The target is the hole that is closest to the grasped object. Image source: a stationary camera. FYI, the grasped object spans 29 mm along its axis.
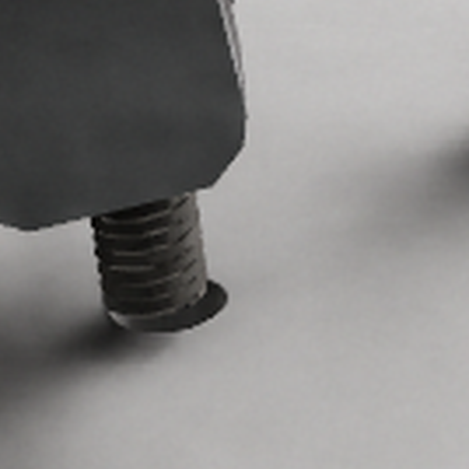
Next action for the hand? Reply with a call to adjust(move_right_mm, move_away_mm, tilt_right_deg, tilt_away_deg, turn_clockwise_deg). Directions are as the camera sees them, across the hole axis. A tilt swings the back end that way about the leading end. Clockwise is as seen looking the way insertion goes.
adjust(0.9, 2.1, 3, 1, 0)
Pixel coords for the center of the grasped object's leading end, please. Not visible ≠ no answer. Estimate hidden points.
(156, 293)
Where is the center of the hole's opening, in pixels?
(168, 301)
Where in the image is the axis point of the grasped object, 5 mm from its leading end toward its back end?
(147, 234)
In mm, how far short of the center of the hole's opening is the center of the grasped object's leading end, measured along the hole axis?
1.9 mm
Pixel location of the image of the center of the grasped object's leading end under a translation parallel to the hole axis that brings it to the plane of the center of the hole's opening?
(157, 316)
